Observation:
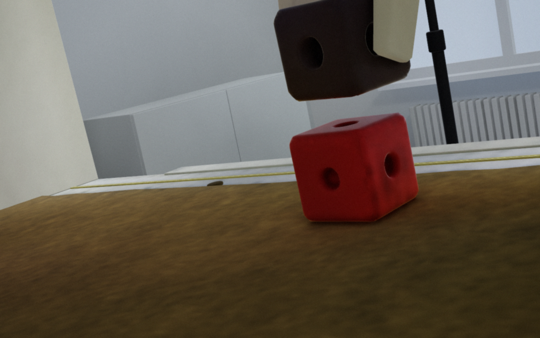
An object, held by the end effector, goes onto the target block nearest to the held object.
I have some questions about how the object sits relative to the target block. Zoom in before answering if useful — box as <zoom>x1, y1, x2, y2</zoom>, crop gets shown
<zoom>220, 0, 470, 250</zoom>
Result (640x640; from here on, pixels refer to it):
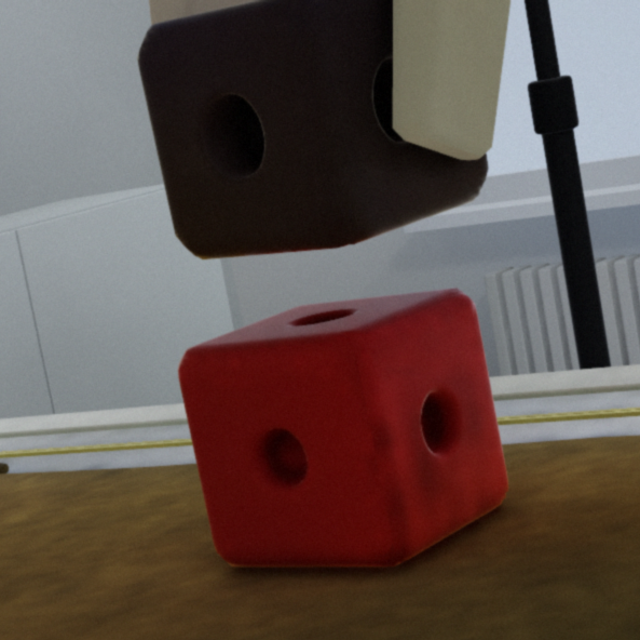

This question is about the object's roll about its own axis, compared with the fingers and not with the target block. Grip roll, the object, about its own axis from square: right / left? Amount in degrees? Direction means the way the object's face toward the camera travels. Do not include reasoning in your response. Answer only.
9° left

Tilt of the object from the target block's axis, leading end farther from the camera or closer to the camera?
Farther

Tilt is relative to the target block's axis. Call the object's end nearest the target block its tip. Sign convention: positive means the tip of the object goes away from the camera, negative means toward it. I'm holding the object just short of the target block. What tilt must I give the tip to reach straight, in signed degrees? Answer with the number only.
-2

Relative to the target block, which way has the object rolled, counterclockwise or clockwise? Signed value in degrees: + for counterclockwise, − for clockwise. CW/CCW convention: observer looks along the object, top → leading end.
-8

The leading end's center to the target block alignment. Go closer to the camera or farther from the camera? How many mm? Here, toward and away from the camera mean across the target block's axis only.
1.7 mm closer

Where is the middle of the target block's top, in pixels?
(323, 315)

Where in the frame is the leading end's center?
(336, 230)

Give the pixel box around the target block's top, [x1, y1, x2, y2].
[172, 284, 474, 347]

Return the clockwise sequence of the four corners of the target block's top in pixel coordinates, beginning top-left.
(172, 347), (297, 301), (474, 284), (354, 331)

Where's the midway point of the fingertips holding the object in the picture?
(323, 166)

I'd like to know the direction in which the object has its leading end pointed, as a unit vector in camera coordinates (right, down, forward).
[0.22, 0.96, 0.20]

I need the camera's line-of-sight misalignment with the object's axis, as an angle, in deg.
83

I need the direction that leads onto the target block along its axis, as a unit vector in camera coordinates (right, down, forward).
[0.20, 0.97, 0.17]

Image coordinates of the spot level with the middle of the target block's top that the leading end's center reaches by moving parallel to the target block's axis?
(350, 309)
